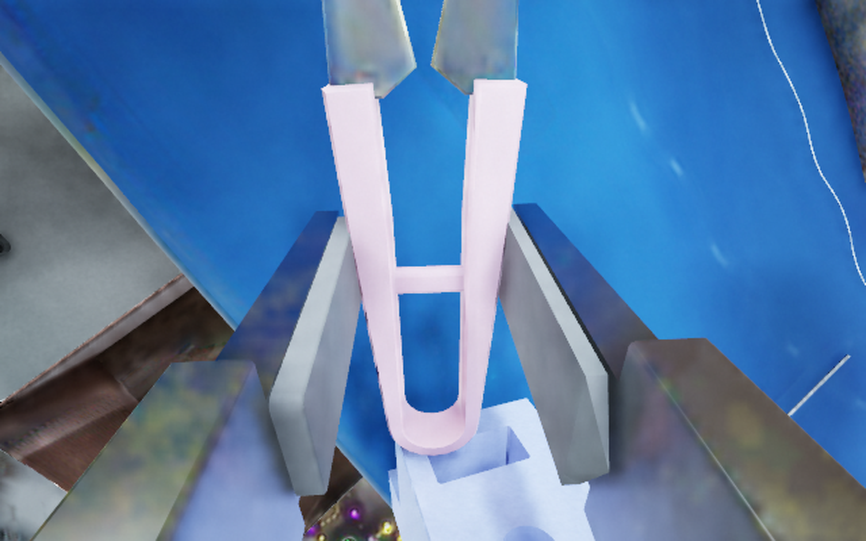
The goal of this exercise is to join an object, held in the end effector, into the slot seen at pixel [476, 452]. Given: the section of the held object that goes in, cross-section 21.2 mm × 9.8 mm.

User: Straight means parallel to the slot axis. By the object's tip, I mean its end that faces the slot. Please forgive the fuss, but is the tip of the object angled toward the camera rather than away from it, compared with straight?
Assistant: No
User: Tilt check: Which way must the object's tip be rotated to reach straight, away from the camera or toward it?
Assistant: The tip must be rotated 8° toward the camera.
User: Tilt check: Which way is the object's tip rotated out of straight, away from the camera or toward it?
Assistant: The tip is rotated 8° away from the camera.
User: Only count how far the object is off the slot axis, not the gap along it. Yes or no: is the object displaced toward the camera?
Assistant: No
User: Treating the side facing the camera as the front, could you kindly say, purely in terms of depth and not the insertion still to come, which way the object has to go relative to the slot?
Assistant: Toward the front
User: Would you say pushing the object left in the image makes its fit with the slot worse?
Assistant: Yes
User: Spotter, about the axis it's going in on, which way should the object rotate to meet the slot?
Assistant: Counterclockwise
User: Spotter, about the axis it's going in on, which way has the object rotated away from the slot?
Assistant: Clockwise
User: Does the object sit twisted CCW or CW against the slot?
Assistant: It sits twisted 16° CW.
